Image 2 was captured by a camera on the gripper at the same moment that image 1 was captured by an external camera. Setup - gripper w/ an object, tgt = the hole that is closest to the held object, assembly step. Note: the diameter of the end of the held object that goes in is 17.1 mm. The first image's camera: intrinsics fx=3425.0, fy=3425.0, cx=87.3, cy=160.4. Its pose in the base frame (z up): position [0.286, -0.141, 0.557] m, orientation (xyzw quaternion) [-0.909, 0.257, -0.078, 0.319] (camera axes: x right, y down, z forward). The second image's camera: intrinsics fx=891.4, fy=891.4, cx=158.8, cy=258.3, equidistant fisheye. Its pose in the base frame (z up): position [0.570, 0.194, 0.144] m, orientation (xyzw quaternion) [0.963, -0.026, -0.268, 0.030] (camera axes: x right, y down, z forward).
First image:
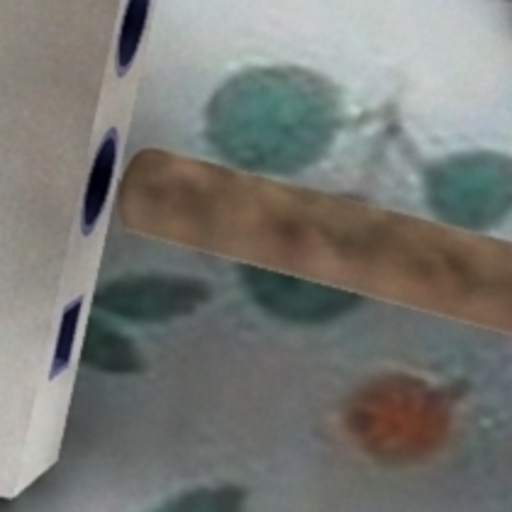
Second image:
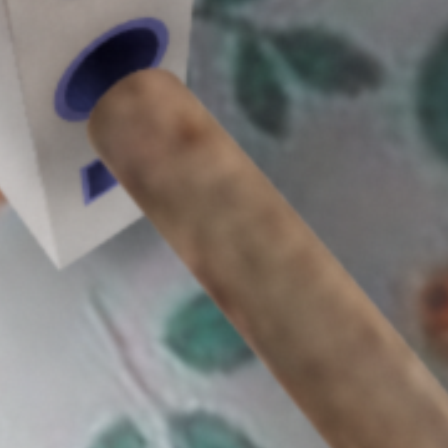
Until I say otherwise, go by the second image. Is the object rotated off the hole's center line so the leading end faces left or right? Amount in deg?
right, 0.1°
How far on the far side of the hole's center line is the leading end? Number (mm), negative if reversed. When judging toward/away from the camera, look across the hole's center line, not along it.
-1.7
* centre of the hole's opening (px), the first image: (99, 181)
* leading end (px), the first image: (121, 184)
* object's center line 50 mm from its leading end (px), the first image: (367, 249)
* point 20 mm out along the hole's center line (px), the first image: (196, 207)
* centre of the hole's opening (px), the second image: (112, 71)
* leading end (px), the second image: (119, 94)
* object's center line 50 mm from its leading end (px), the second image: (329, 346)
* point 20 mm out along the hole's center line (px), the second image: (189, 160)
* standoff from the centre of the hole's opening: 4.9 mm
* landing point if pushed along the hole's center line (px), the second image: (101, 73)
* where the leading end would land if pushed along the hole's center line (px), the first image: (98, 178)
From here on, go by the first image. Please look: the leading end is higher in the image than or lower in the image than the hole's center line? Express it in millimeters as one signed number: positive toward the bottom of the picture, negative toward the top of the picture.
-0.6
